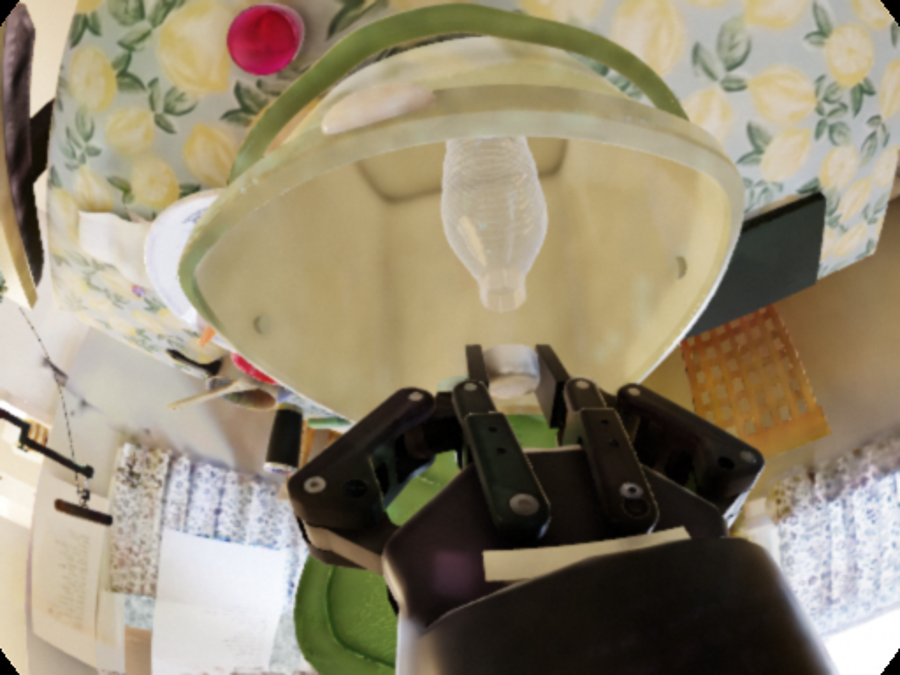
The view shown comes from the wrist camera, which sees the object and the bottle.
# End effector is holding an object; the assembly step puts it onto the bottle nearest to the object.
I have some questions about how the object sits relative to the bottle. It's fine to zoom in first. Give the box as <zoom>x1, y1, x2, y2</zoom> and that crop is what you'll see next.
<zoom>400, 270, 580, 450</zoom>
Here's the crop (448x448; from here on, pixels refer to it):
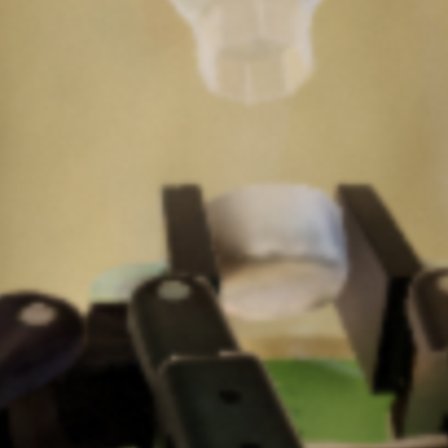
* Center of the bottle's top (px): (256, 70)
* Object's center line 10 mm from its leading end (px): (270, 269)
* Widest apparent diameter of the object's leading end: 153 px
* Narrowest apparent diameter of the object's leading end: 75 px
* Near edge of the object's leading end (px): (263, 179)
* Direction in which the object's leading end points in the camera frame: [0.00, -0.84, 0.54]
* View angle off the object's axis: 60.8°
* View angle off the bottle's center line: 52.9°
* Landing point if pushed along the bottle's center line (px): (255, 81)
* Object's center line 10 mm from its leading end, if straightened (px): (269, 270)

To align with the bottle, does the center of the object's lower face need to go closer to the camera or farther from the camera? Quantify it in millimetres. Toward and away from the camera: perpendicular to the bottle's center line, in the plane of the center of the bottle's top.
Closer, 3.7 mm

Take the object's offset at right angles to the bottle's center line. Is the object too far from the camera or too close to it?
Too far from the camera, by 3.7 mm.
